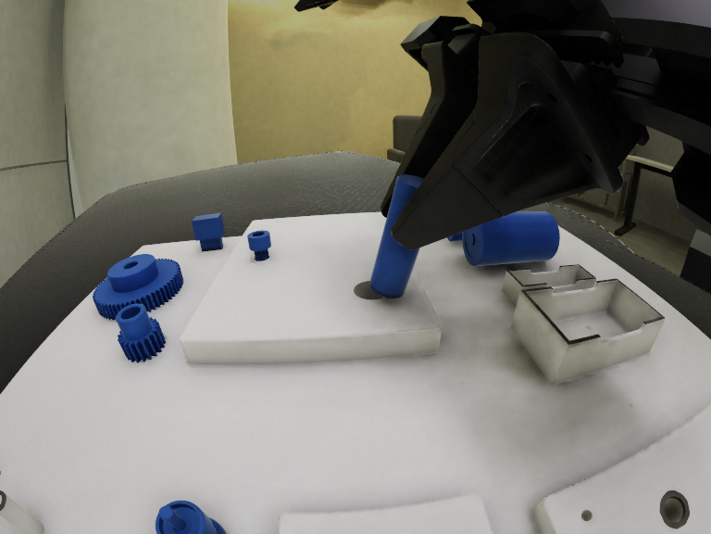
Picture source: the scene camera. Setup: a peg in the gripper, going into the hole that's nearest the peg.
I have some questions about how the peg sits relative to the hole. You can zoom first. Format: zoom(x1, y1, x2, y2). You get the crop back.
zoom(260, 130, 480, 350)
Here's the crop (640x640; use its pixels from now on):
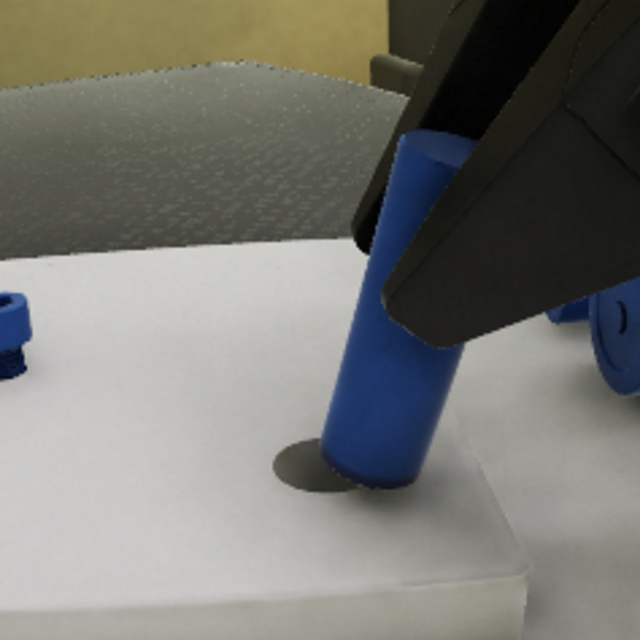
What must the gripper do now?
Swing the peg's top 13° left and 6° away from the camera, pivoting on its leading end. Shift the peg 6.6 mm left and 4.2 mm away from the camera. Then push it straight in.
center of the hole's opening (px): (327, 463)
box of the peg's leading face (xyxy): [318, 426, 421, 491]
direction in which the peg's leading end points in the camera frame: [-0.19, 0.82, 0.54]
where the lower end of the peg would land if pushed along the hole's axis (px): (370, 477)
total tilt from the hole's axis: 14°
